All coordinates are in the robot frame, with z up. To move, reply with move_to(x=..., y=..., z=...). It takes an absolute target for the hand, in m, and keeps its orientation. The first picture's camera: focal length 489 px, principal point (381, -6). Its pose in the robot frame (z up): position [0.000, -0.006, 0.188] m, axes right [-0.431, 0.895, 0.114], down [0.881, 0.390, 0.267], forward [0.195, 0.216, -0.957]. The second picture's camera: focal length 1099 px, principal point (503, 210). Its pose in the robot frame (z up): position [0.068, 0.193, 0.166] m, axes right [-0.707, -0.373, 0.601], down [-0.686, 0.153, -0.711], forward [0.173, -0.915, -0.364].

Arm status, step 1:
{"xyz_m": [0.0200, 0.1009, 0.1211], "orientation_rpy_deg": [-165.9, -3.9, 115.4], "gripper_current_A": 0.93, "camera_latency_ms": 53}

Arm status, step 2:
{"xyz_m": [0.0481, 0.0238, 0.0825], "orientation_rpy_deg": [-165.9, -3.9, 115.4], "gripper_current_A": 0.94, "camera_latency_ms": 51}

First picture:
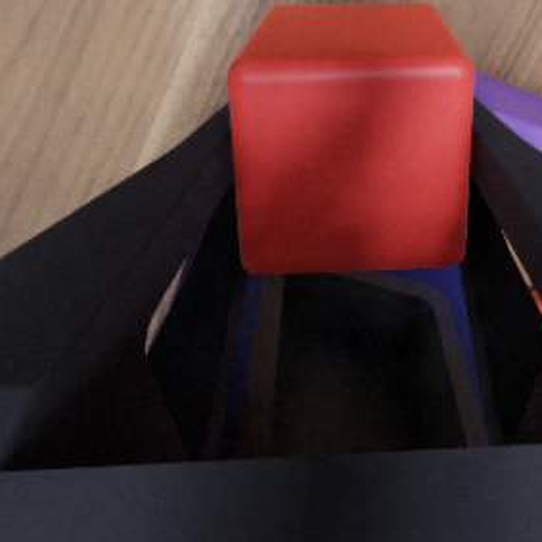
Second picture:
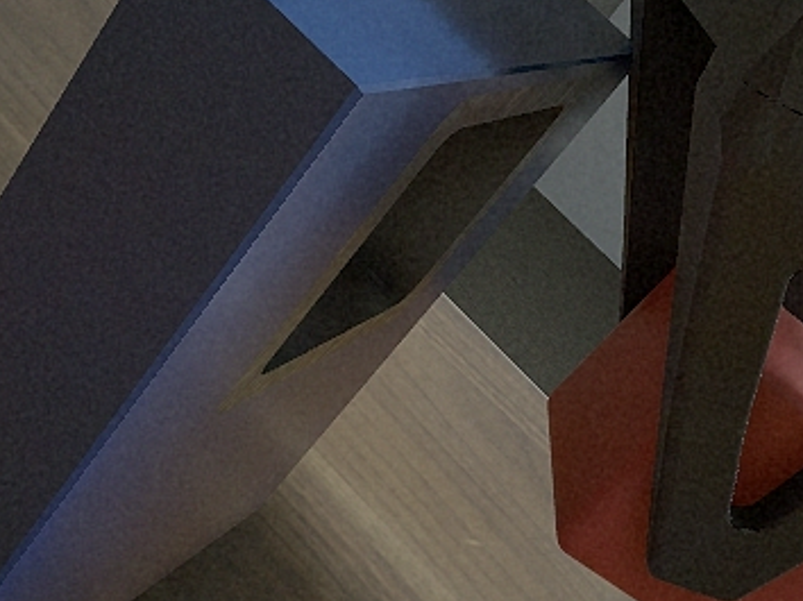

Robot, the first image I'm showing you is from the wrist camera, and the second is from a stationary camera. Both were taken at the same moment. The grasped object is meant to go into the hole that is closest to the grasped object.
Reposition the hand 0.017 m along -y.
move_to(x=0.0481, y=0.0068, z=0.0825)
